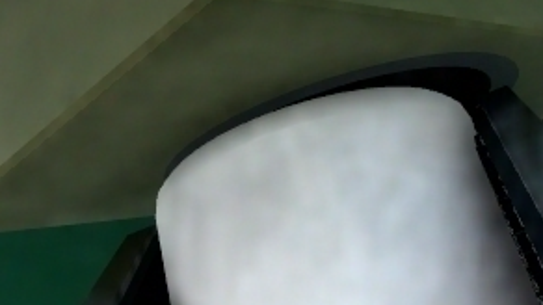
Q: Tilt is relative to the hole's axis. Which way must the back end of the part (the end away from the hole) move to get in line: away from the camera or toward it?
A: Away from the camera
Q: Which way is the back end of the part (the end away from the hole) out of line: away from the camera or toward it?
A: Toward it
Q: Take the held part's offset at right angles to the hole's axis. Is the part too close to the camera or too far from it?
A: Too close
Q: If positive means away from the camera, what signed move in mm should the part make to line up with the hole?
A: +9 mm
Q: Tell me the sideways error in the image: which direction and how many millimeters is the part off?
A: Left, 6 mm
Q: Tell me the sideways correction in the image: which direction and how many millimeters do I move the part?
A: Right, 6 mm
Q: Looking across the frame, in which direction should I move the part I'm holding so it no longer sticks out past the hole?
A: To the right.
